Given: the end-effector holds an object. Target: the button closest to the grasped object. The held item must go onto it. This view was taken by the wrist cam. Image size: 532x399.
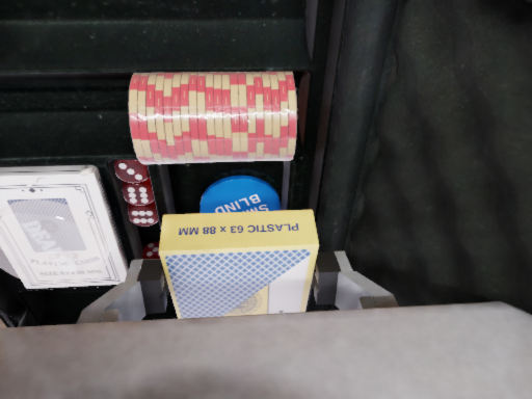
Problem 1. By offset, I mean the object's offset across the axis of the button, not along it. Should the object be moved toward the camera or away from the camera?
away from the camera
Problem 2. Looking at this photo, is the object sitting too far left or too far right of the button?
It's sitting too far left.
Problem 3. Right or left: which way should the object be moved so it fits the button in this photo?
right
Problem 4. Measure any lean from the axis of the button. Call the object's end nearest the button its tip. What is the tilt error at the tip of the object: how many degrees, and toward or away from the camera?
6° toward the camera
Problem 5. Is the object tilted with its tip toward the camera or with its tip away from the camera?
It's tilted 6° with its tip toward the camera.
